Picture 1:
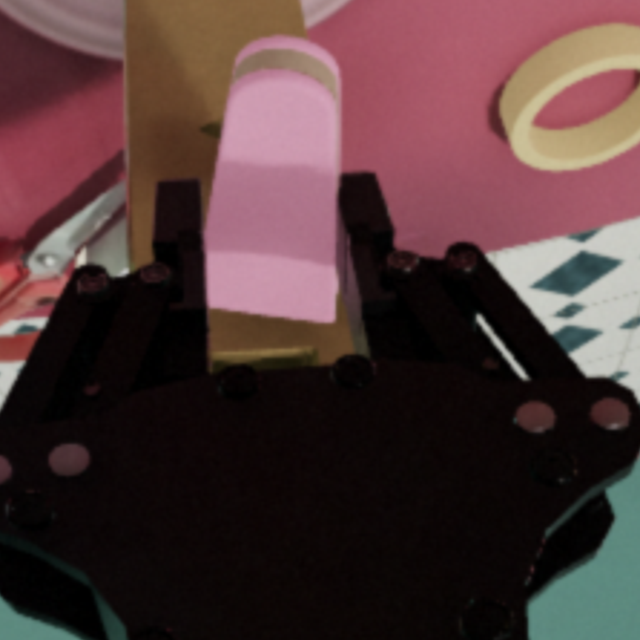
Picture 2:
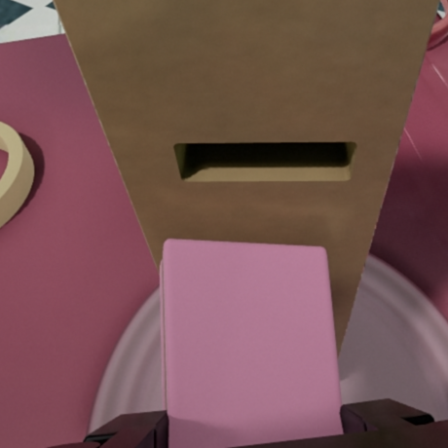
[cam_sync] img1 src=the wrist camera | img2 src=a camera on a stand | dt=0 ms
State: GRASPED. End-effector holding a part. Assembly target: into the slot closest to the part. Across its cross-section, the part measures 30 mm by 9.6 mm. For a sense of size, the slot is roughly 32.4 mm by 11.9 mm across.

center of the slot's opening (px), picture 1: (246, 375)
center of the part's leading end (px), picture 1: (265, 296)
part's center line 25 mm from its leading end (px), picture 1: (272, 241)
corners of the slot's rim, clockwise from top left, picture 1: (169, 353), (317, 346), (324, 395), (172, 403)
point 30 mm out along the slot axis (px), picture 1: (263, 313)
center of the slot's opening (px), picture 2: (264, 162)
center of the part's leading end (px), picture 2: (243, 253)
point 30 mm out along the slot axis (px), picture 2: (266, 341)
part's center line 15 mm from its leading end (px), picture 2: (246, 339)
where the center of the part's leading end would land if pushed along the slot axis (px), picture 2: (244, 203)
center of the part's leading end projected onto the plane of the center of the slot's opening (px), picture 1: (260, 318)

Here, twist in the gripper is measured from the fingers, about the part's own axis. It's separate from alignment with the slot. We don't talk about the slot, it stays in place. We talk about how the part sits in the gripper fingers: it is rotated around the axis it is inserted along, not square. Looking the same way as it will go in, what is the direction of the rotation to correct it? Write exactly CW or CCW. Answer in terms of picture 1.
CCW

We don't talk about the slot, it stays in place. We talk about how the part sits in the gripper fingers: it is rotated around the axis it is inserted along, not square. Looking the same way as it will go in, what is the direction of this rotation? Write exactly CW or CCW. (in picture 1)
CW

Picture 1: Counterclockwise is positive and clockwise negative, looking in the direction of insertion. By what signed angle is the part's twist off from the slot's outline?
-14°

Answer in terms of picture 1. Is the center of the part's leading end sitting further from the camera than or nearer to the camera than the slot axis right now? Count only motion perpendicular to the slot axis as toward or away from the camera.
further

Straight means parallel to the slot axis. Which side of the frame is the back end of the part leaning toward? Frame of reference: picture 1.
Left

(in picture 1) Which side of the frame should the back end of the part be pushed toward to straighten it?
Right

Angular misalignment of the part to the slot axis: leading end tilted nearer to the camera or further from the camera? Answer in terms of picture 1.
further

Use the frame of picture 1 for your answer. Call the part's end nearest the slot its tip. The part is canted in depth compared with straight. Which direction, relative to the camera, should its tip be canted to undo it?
Toward the camera
